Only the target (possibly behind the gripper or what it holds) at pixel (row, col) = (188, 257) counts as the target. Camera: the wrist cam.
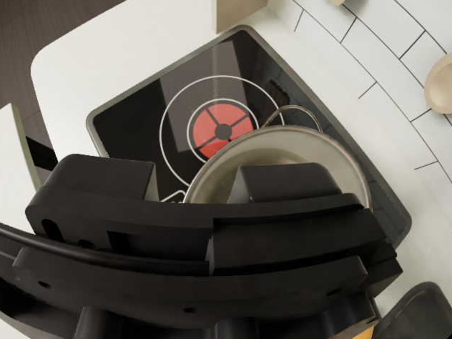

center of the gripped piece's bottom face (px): x=262, y=219
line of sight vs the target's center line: 11 degrees
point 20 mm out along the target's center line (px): x=262, y=186
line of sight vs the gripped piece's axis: 17 degrees

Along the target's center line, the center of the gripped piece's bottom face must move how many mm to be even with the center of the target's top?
Hard to tell when looking along the axis: probably 0 to 16 mm. A look from the side would help.
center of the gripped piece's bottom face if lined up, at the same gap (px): x=260, y=187
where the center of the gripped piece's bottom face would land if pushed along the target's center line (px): x=259, y=218

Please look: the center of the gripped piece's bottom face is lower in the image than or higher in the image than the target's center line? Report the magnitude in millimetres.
lower, 25.0 mm

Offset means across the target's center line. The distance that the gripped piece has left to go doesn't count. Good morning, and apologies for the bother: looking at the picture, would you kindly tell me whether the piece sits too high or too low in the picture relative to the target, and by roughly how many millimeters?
Too low, by 25.0 mm

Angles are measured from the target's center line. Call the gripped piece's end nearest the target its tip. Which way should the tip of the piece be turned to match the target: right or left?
Right
